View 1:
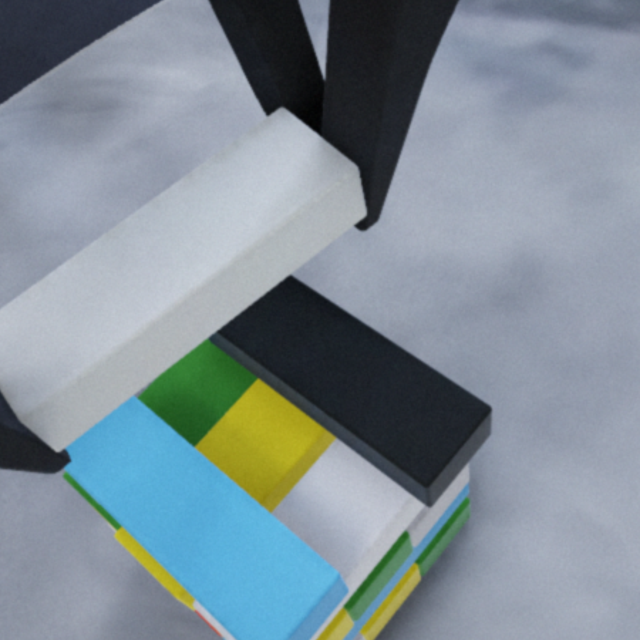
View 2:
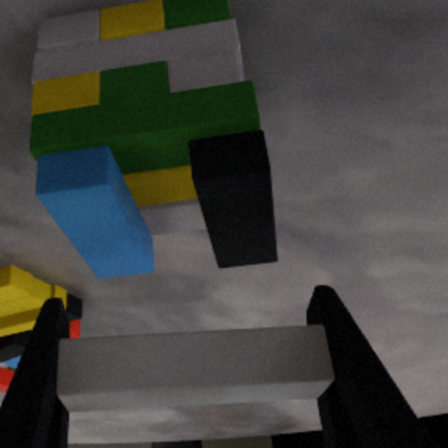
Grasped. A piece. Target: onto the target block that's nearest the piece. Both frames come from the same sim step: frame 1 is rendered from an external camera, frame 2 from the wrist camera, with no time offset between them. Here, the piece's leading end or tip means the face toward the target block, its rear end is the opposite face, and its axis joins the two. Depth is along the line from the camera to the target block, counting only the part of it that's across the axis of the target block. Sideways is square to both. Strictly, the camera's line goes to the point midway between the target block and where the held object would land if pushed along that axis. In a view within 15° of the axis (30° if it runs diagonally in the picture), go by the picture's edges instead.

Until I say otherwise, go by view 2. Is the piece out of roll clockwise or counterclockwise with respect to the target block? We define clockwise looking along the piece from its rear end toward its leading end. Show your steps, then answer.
Across its leading end, its midline runs from (64, 349) to (316, 335)
Matched to the target block, that would run from (68, 355) to (318, 329)
So it's rolled about 9° clockwise
Final answer: clockwise
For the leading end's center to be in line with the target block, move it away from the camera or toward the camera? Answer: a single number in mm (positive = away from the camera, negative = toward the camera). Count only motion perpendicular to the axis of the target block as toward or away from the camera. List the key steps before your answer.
View 2: leading end at (190, 342), target block at (165, 187)
View 1: leading end at (187, 293), target block at (256, 439)
Let g be the gap along the axis, d the offset away from view 2's camera, and s the offset to the right in view 2
s ≈ 3.1 mm
In view 2 it looks 31.3 mm out along the axis: 0.88 g + 0.48 d - 0.01 s = 31.3
In view 1 it looks 21.6 mm out along the axis: 0.45 g - 0.88 d + 0.16 s = 21.6
Solving: g = 38.1 mm, d = -4.5 mm
Final answer: 4.5
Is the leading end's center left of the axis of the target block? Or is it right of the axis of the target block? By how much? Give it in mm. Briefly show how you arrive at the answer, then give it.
Leading end at (190, 342), target block at (165, 187)
Gap along the axis ≈ 38.2 mm
Pushed straight on, it lands at (177, 178)
Its miss has a component of 12.7 px right
Scale that way ≈ 4.13 px/mm
Offset = 12.7 / 4.13 = 3.1 mm
Final answer: right, 3.1 mm
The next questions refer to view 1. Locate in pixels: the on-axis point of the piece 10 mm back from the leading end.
(162, 250)
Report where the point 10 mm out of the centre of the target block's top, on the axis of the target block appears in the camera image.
(241, 415)
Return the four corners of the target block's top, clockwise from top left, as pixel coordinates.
(256, 376), (326, 430), (255, 509), (187, 449)
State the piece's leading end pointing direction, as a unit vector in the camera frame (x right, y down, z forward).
[0.20, 0.51, 0.84]
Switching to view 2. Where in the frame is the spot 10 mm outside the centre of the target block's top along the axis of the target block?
(167, 225)
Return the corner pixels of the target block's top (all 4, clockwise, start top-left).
(122, 176), (196, 166), (205, 198), (137, 207)
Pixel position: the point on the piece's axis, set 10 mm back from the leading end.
(194, 396)
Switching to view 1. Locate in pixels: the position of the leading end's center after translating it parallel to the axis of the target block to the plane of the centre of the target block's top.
(253, 411)
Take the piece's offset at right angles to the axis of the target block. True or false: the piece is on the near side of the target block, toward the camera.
False
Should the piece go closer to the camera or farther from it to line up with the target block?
Closer
